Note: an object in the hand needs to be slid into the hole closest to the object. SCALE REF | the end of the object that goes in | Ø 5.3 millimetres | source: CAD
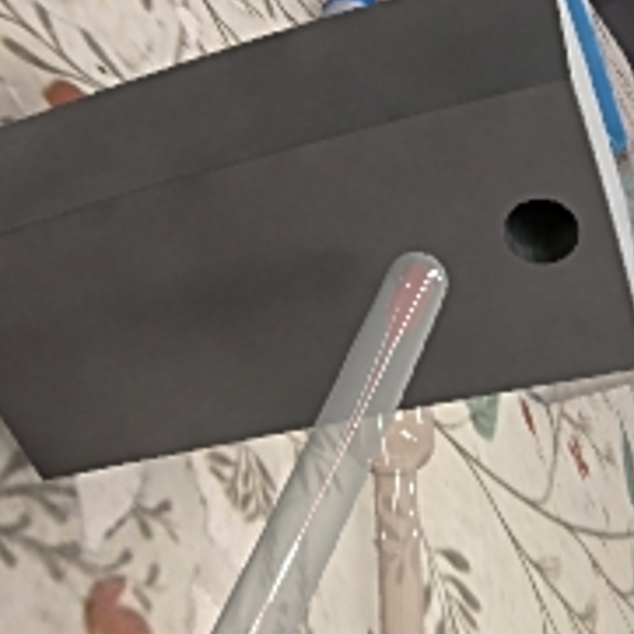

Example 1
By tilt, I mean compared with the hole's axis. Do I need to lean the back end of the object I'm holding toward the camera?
Yes.
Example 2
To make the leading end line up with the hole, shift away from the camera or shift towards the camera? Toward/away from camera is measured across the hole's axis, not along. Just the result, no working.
towards
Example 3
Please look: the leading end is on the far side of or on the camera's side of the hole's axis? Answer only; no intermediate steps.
far side
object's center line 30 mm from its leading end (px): [310, 515]
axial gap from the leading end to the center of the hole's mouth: 3.3 mm
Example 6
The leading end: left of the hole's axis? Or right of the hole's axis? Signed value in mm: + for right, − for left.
-10.3
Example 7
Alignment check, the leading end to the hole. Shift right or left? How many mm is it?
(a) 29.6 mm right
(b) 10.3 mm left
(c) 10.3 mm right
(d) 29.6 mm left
c
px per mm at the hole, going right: 11.2
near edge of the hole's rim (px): [542, 198]
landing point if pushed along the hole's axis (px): [426, 244]
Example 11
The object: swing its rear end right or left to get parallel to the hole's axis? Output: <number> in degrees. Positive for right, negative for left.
+13
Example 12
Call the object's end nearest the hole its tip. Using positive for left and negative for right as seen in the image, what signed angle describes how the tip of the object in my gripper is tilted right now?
-13°
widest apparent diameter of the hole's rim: 76 px
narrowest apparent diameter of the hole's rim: 65 px
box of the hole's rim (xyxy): [503, 198, 579, 264]
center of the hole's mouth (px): [541, 232]
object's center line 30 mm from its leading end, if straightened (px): [401, 500]
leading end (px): [424, 264]
